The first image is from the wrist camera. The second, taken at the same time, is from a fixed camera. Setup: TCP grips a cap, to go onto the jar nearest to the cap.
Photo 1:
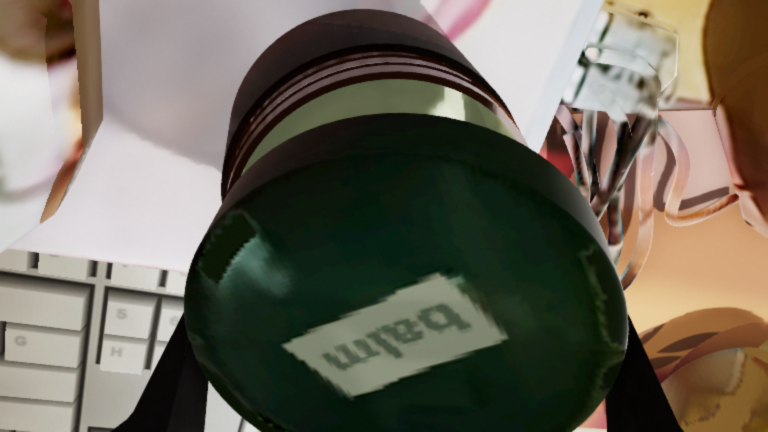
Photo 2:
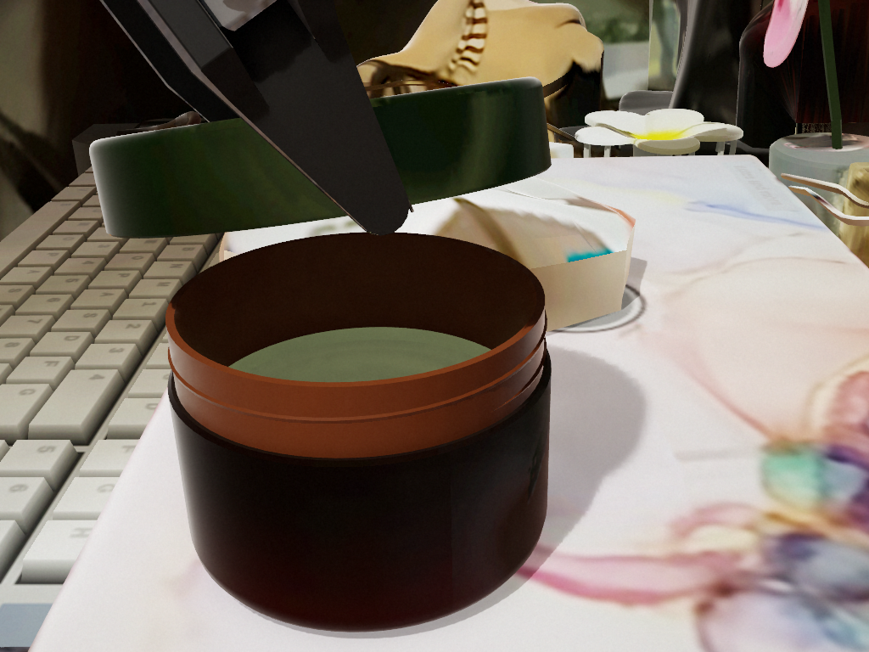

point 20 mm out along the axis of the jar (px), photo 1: (402, 278)
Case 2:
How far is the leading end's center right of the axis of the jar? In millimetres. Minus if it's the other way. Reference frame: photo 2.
-3.3
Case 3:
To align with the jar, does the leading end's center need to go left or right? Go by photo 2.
right
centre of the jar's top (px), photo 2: (357, 296)
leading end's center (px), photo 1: (404, 294)
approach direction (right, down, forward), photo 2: [0.02, 0.90, 0.43]
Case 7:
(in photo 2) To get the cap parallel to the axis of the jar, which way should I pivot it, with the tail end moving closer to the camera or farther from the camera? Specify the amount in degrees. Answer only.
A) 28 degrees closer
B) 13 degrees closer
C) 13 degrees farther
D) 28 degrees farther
B
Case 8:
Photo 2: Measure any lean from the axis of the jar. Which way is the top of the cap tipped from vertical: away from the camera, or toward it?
away
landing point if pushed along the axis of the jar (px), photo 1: (388, 238)
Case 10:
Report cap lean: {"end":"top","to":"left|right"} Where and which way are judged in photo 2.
{"end":"top","to":"left"}
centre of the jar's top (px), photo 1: (386, 226)
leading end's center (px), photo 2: (332, 195)
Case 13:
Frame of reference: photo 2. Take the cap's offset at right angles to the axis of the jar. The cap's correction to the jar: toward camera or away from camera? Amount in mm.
Away from camera, 0.9 mm.
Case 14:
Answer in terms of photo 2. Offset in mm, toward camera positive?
0.9 mm
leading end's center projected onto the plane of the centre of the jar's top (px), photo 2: (340, 299)
